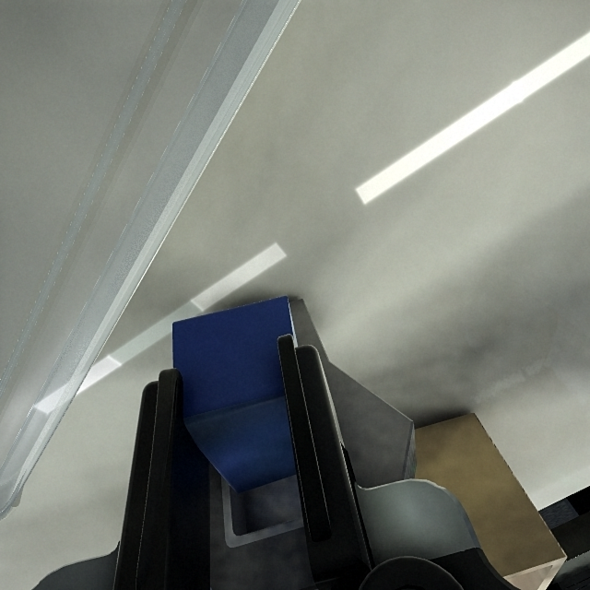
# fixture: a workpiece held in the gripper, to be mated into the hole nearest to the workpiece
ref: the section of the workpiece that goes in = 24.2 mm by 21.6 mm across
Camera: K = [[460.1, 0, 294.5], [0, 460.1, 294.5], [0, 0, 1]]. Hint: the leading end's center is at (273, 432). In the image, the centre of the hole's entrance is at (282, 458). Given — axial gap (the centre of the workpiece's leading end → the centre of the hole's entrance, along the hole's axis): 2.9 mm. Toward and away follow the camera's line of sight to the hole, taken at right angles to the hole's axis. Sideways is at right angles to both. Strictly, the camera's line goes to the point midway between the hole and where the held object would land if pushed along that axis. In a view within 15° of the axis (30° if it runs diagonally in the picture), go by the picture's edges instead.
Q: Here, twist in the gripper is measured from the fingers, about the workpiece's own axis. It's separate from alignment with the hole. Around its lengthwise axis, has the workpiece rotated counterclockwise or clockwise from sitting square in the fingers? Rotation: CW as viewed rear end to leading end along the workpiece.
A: Counterclockwise
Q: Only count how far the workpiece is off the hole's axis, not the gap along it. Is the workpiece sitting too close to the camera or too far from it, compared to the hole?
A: Too far
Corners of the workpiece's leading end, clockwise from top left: (225, 403), (304, 378), (330, 467), (235, 497)
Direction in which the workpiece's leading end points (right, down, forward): [0.22, 0.73, 0.65]
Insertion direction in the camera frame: [0.20, 0.73, 0.65]
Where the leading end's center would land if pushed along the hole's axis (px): (276, 439)
